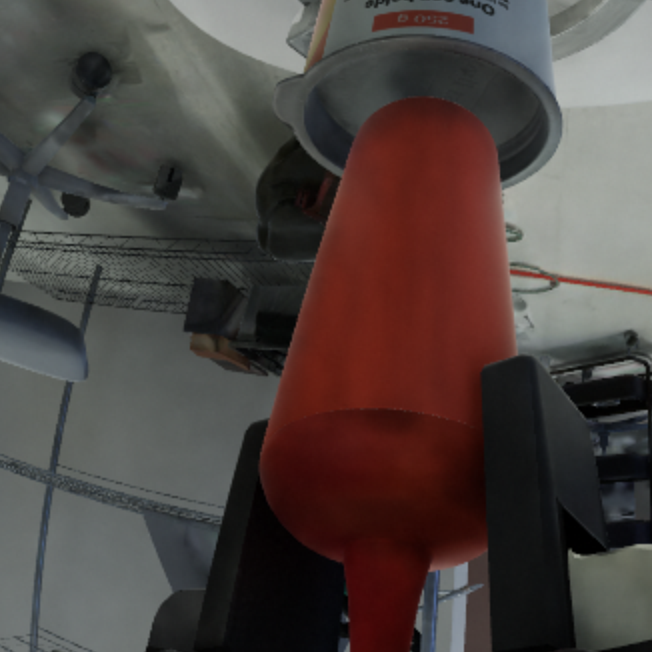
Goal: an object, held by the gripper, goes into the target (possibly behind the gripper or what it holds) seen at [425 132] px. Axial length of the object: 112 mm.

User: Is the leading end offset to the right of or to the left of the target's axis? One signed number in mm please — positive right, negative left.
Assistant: 0.5

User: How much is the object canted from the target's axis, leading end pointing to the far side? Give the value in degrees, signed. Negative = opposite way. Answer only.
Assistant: 27

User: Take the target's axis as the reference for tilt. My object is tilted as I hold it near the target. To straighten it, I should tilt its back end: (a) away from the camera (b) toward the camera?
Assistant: a

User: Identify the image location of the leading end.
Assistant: (424, 160)

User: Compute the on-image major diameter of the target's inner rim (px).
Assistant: 242 px

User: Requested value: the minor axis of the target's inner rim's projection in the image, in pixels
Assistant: 141 px

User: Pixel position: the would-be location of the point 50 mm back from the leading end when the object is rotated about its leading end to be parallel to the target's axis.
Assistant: (406, 373)

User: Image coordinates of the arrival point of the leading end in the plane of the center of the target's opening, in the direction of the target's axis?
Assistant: (427, 131)

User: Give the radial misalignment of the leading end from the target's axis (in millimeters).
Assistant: 0.7 mm
